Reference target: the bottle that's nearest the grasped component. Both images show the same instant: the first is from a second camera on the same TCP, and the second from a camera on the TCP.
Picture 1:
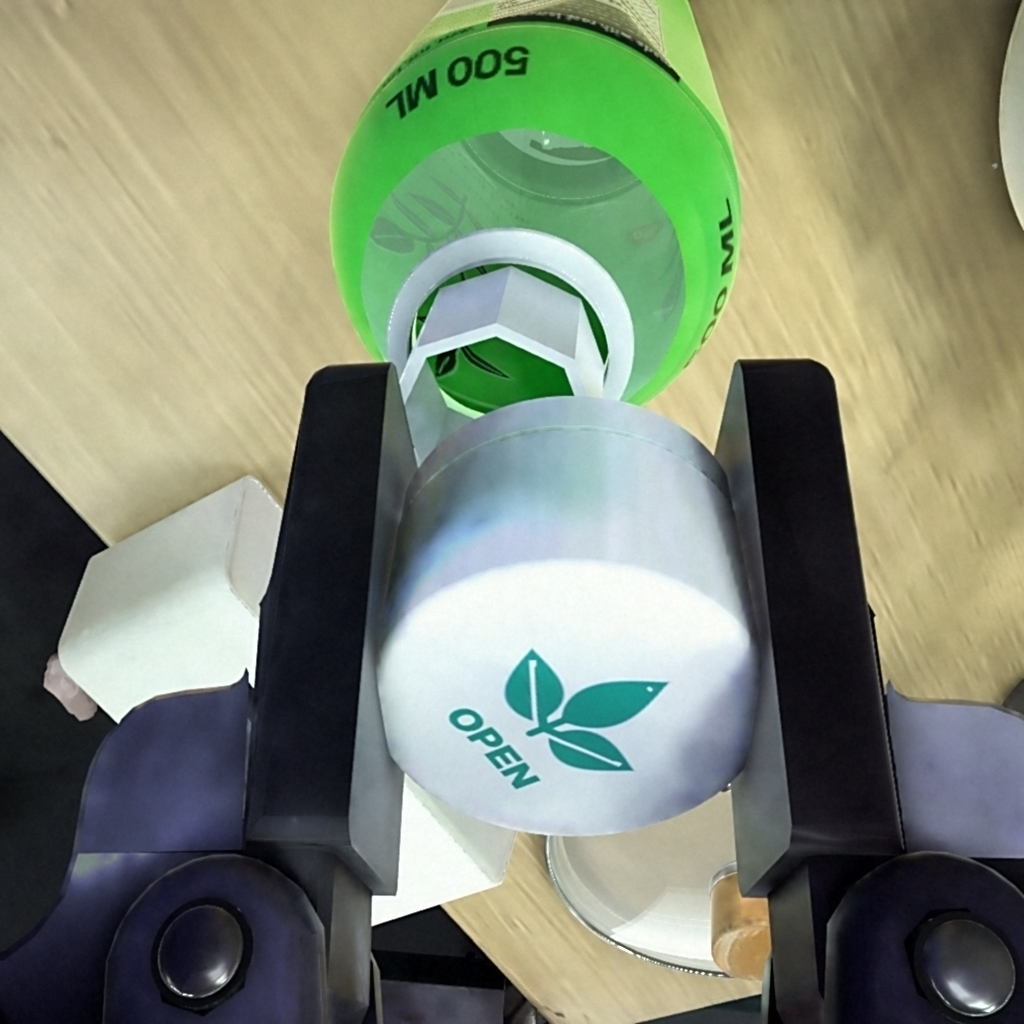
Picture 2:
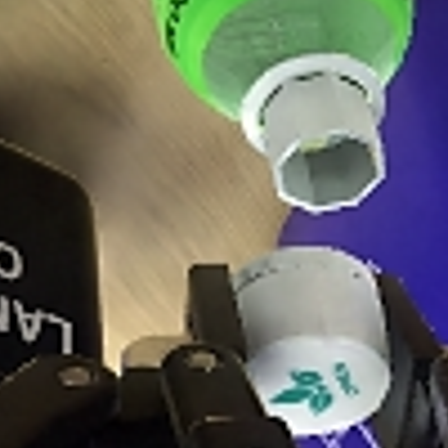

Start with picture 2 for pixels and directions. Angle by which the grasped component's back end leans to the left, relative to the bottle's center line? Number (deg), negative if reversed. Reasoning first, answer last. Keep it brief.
Leading end at [298, 301]
20 mm back along its center line: [309, 387]
If it were straight, that would be at [314, 392]
The difference has a component of 3.0 px to the left
At about 5.77 px/mm, that's 3.0 / 5.77 = 0.5 mm
Its back end leans asin(0.5 / 20) = 1° that way, so its leading end points to the right
Answer: 1
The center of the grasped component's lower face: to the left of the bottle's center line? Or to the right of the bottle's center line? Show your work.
Leading end at [298, 301], bottle at [329, 171]
Gap along the axis ≈ 29.5 mm
Pushed straight on, it lands at [278, 187]
Its miss has a component of 53.5 px to the left
Scale that way ≈ 4.83 px/mm
Offset = 53.5 / 4.83 = 11.1 mm
Answer: left
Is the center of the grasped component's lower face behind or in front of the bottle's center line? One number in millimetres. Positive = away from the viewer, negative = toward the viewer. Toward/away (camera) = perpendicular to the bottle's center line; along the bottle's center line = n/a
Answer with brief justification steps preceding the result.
Picture 2: leading end at [298, 301], bottle at [329, 171]
Picture 1: leading end at [568, 537], bottle at [493, 422]
Let g be the gap along the axis, d the offset away from picture 2's camera, and s the offset to the right in picture 2
s ≈ -11.1 mm
In picture 2 it looks 22.0 mm out along the axis: 0.72 g + 0.69 d + 0.03 s = 22.0
In picture 1 it looks 8.3 mm out along the axis: 0.49 g - 0.74 d + 0.46 s = 8.3
Solving: g = 29.6 mm, d = 1.5 mm
Answer: 1.5
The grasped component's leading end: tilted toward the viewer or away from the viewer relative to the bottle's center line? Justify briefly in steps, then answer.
Leading end at [298, 301]
20 mm back along its center line: [309, 387]
If it were straight, that would be at [314, 392]
The difference has a component of 5.3 px toward the viewer
At about 2.93 px/mm, that's 5.3 / 2.93 = 1.8 mm
Its back end leans asin(1.8 / 20) = 5° that way, so its leading end points away from the viewer
Answer: away
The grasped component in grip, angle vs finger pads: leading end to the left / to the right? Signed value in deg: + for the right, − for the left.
0
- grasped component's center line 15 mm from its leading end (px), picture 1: [569, 662]
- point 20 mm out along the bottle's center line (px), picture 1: [471, 521]
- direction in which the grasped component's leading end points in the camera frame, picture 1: [0.04, -0.62, 0.79]
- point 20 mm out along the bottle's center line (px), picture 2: [347, 245]
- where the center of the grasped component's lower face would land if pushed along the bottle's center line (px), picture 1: [581, 384]
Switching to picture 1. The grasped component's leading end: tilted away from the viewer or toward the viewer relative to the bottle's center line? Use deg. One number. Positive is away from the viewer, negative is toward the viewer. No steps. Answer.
-4
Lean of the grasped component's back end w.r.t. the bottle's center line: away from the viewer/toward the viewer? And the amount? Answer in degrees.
4° away
